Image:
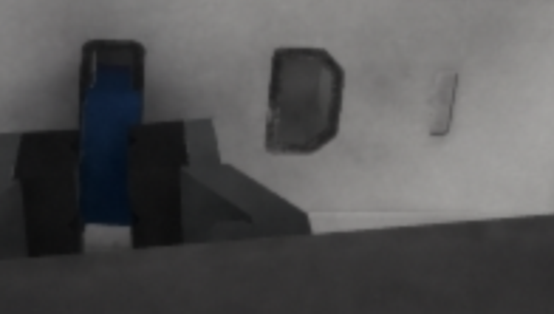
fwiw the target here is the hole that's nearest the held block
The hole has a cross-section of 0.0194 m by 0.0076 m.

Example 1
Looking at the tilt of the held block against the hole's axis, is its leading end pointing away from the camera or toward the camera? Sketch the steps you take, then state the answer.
If it were straight, the held block would be seen about 30° from end-on
It's seen about 35° from end-on
Its back end leans 35 - 30 = 5° away from the camera, so its leading end points toward the camera
So: toward
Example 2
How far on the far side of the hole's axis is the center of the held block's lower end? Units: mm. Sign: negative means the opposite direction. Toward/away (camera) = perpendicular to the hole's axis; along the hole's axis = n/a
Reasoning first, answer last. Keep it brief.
Leading end at (108, 104), hole at (111, 97)
Gap along the axis ≈ 2.4 mm
Pushed straight in, it lands at (108, 98)
Its miss has a component of 1.0 px away from the camera
Scale that way ≈ 4.69 px/mm
Offset = 1.0 / 4.69 = 0.2 mm
So: 0.2
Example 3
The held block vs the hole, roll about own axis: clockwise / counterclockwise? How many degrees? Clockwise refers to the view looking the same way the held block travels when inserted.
clockwise, 5°
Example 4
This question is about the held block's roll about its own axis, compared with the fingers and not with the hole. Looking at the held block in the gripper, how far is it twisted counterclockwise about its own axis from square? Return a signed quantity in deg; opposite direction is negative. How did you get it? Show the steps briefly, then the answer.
Across its leading end, its midline runs from (90, 103) to (125, 105)
Square in the fingers, that would run from (90, 105) to (125, 103)
So it's rolled about 9° clockwise
So: -9
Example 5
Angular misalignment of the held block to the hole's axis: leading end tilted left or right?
left
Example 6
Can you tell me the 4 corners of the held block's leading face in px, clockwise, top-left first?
(95, 62), (131, 65), (120, 144), (85, 142)
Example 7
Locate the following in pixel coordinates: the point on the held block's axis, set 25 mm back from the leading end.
(105, 194)
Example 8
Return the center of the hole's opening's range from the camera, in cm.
19.7 cm
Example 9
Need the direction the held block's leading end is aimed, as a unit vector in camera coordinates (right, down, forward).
[-0.13, -0.42, 0.90]
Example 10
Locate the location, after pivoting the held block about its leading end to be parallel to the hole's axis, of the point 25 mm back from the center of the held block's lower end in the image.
(102, 182)
